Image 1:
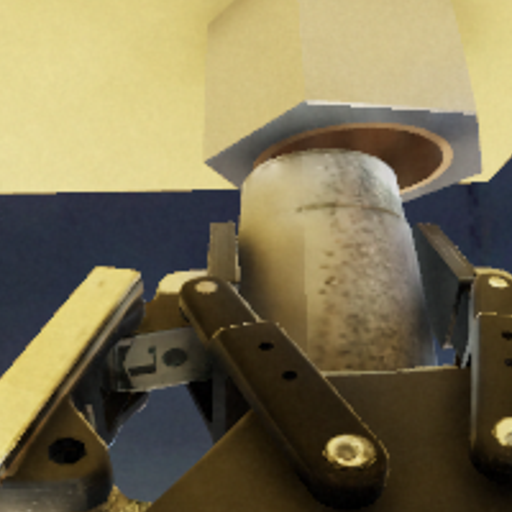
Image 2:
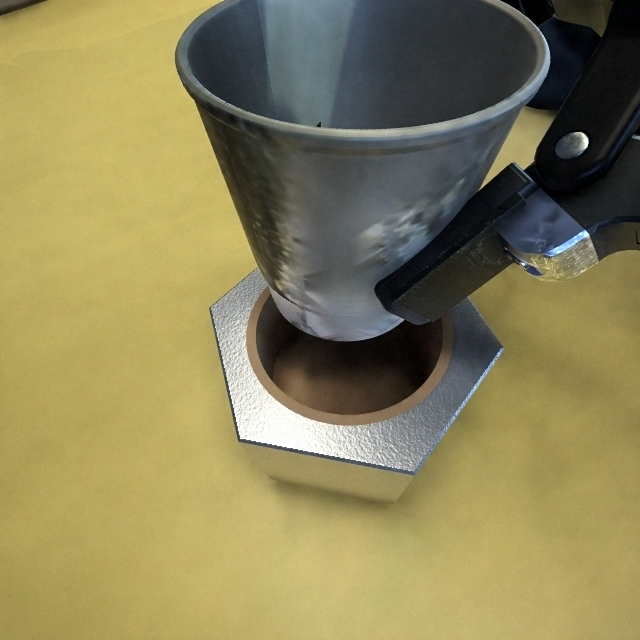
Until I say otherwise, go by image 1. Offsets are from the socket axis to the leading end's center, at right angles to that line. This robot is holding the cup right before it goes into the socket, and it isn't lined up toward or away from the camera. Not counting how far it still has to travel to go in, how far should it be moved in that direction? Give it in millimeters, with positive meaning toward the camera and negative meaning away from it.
-7.0 mm

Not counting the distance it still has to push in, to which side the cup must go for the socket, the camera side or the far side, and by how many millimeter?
To the far side, 7.0 mm.

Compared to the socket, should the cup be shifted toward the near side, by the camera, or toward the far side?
Toward the far side, 7.0 mm.

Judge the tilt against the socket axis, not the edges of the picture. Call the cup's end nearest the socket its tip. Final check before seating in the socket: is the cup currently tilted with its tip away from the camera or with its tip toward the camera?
It is tilted with its tip 2.6° away from the camera.

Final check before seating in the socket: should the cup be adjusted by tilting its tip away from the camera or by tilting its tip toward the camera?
It should be adjusted by tilting its tip 2.6° toward the camera.

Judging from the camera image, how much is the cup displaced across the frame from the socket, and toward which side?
11.4 mm toward the left
